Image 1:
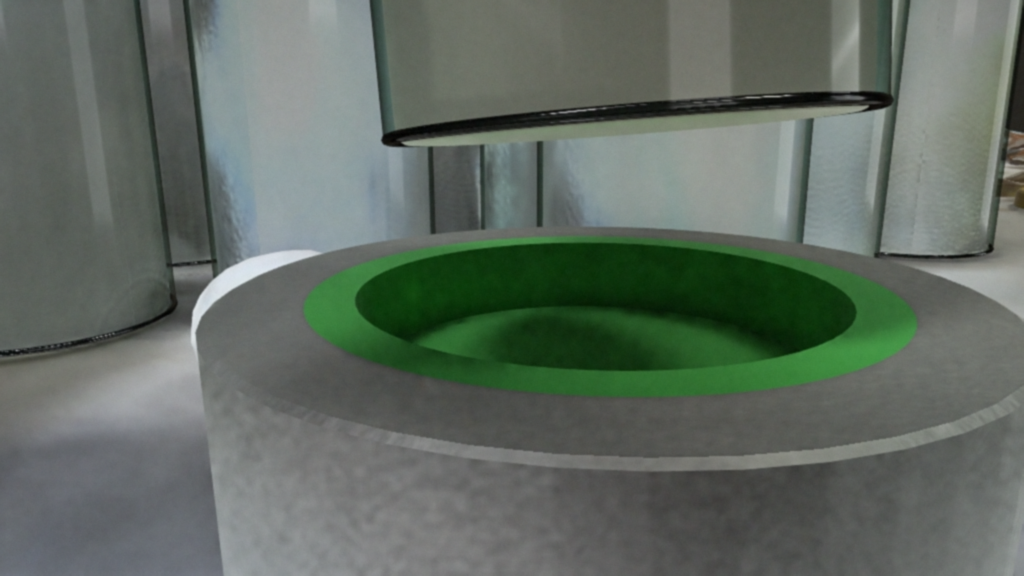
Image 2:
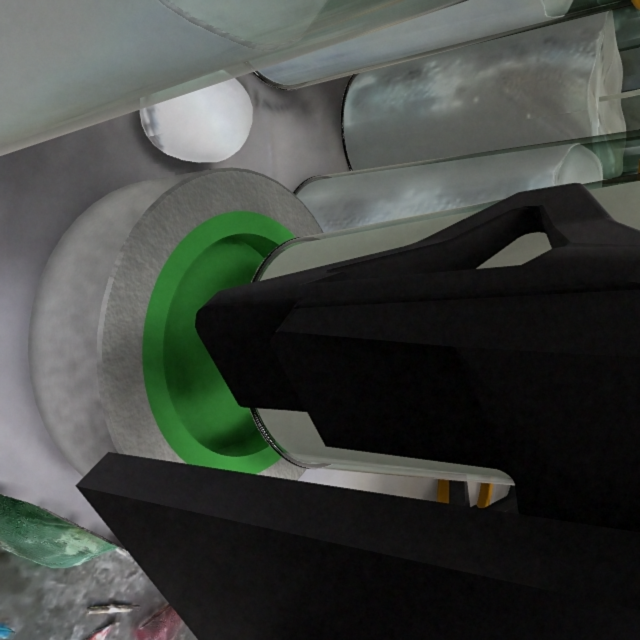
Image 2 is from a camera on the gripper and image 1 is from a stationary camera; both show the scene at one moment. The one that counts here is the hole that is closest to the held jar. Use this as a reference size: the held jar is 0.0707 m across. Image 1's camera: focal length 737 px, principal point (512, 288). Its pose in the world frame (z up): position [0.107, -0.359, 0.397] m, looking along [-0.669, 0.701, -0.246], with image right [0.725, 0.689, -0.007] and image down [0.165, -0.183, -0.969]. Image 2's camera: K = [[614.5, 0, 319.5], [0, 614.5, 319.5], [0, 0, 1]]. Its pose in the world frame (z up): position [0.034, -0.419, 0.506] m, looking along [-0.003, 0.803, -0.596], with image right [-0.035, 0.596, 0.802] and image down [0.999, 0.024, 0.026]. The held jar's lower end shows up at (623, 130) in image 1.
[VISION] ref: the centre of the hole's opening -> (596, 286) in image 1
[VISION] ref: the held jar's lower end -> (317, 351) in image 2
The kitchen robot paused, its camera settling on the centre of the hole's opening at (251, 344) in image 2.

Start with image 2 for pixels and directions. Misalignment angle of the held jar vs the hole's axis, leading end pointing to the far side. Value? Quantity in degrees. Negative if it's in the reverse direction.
0
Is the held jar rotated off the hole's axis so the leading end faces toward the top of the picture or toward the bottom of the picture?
Down
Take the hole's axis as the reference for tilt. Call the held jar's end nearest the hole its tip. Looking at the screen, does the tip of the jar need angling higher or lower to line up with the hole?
Higher
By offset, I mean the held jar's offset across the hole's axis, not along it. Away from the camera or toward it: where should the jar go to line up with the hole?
Toward it
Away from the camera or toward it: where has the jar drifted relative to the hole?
Away from it
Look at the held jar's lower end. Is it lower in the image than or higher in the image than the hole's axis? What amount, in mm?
Lower, 0.6 mm
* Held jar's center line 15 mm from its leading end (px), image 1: (619, 24)
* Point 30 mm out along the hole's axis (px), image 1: (601, 81)
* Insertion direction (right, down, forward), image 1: [0.01, 0.97, 0.25]
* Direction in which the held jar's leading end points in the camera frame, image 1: [0.07, 0.98, 0.17]
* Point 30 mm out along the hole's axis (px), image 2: (326, 349)
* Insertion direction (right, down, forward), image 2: [-0.80, -0.03, 0.60]
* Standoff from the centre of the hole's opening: 23.1 mm
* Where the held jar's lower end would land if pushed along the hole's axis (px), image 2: (261, 347)
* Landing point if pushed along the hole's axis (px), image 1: (619, 282)
